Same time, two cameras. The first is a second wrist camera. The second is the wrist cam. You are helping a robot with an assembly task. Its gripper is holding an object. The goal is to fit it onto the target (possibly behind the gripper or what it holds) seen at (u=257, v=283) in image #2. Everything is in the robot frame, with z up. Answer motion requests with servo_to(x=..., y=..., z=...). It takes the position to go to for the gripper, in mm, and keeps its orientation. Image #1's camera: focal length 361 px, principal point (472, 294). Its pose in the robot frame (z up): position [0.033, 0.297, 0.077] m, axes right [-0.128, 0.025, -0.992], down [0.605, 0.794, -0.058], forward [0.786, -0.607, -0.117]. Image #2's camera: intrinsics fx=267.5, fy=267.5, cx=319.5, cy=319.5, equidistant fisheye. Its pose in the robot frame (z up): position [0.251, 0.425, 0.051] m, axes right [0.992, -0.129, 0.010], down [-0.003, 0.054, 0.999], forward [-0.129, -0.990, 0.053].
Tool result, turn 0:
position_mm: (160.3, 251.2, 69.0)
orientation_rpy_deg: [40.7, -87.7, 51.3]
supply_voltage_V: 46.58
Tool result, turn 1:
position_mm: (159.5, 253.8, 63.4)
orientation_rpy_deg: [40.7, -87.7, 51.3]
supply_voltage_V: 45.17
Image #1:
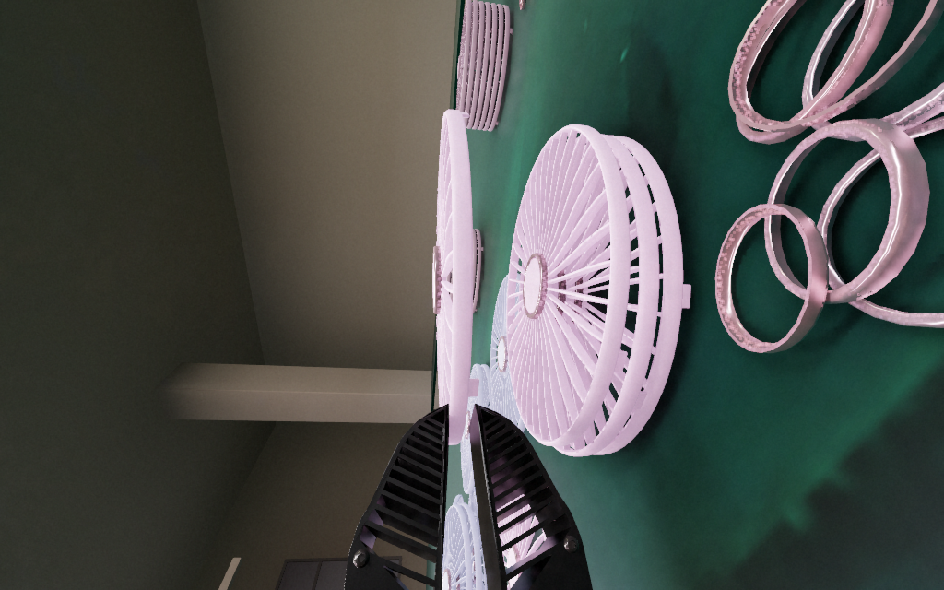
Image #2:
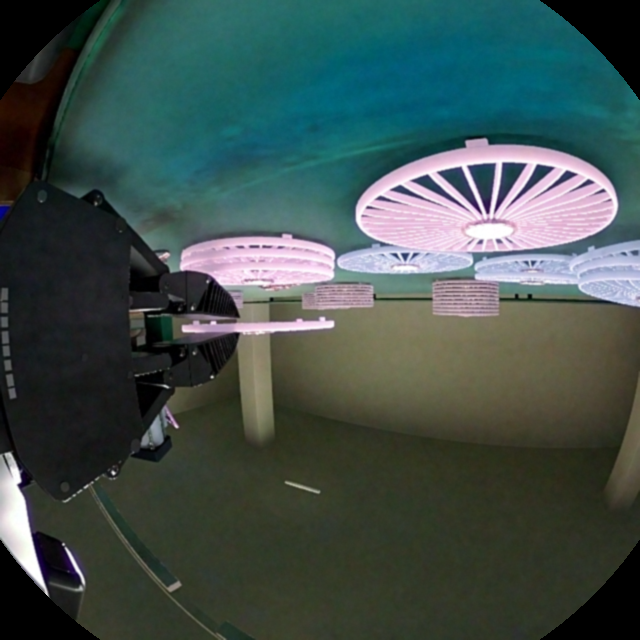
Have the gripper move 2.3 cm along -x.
servo_to(x=136.5, y=253.8, z=63.4)
